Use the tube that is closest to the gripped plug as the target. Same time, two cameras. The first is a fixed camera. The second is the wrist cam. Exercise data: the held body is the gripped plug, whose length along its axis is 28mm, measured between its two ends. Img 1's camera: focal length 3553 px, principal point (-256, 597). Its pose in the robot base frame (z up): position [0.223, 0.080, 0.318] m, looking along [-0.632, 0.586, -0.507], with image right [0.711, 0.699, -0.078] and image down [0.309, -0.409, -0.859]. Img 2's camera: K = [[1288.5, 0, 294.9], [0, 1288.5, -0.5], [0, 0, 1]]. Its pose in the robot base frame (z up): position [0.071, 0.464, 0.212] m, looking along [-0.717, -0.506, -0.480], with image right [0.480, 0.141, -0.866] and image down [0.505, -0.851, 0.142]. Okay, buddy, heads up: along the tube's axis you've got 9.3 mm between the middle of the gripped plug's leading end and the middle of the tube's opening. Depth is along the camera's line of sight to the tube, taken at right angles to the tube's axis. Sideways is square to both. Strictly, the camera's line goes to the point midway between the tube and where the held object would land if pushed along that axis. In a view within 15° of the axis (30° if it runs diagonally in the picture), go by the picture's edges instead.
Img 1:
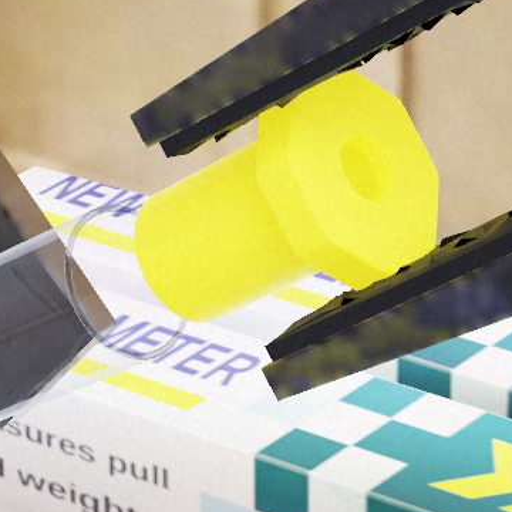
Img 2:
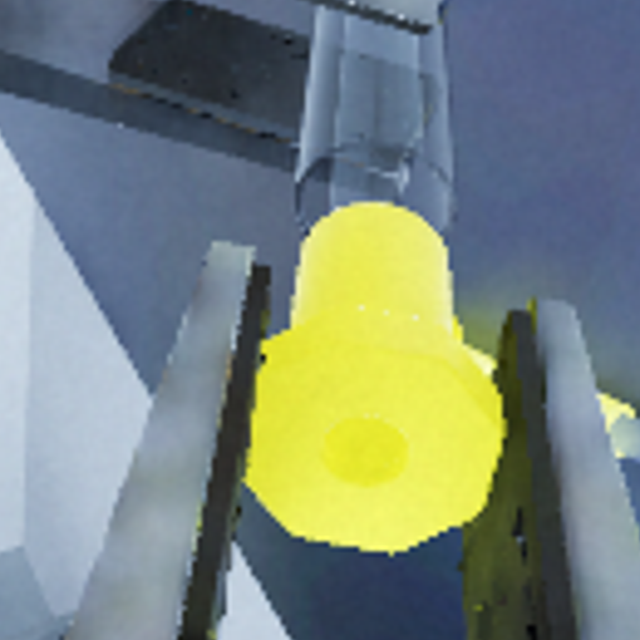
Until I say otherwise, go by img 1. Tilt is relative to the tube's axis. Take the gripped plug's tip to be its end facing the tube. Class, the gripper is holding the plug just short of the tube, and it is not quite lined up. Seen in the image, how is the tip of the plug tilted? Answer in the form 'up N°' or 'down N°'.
down 2°
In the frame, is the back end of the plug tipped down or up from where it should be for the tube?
up
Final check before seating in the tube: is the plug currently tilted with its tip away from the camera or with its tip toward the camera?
It is tilted with its tip 6° toward the camera.
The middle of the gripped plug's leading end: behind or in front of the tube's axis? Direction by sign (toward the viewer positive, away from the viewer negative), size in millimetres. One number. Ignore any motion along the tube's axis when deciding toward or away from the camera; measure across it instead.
0.0
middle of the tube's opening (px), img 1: (130, 281)
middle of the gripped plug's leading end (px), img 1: (182, 258)
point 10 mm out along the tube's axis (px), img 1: (186, 256)
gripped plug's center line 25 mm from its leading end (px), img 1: (343, 178)
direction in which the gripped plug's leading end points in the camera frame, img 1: [-0.61, 0.28, 0.74]
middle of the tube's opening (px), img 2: (375, 208)
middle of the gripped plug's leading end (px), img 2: (374, 263)
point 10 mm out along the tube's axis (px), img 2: (373, 267)
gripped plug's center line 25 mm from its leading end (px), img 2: (366, 425)
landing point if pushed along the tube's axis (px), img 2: (375, 208)
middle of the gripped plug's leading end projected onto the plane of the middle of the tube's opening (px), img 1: (130, 281)
